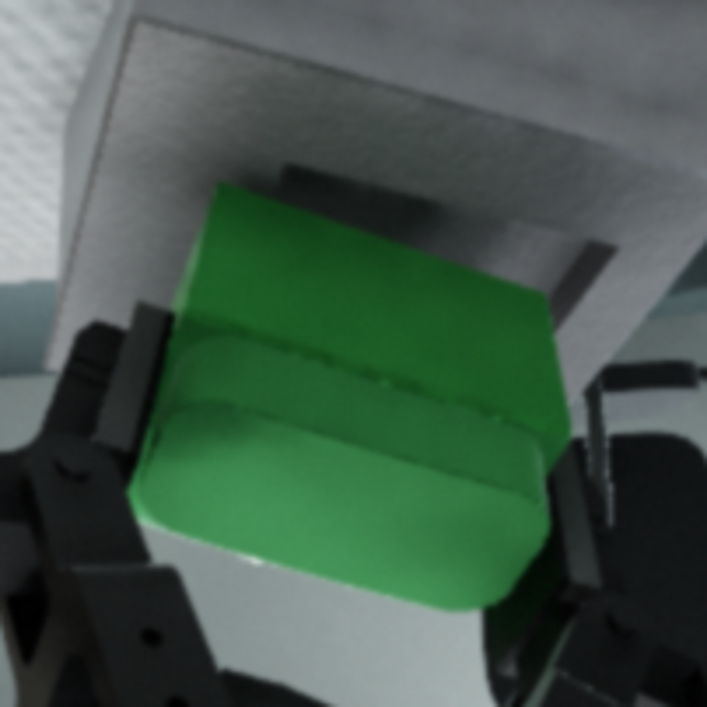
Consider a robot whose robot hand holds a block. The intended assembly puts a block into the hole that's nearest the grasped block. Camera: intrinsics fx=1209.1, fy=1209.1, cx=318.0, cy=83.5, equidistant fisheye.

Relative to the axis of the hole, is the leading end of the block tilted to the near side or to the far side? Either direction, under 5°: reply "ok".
Far side
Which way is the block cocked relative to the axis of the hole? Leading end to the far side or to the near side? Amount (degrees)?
Far side, 18°
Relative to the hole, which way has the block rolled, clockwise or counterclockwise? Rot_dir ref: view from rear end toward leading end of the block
Clockwise
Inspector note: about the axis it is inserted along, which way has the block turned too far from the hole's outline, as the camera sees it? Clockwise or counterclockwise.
clockwise
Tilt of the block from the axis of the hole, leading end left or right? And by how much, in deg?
0°
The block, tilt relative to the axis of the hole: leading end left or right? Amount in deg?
0°
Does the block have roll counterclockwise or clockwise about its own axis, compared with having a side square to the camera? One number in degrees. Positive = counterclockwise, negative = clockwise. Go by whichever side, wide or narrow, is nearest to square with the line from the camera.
-17
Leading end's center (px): (326, 366)
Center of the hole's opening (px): (400, 307)
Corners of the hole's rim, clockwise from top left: (286, 161), (620, 247), (488, 418), (204, 356)
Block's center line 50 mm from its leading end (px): (311, 564)
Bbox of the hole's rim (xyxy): [204, 161, 620, 418]
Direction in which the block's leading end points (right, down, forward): [0.05, -0.40, 0.92]
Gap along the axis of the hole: 14.1 mm
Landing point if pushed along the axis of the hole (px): (331, 305)
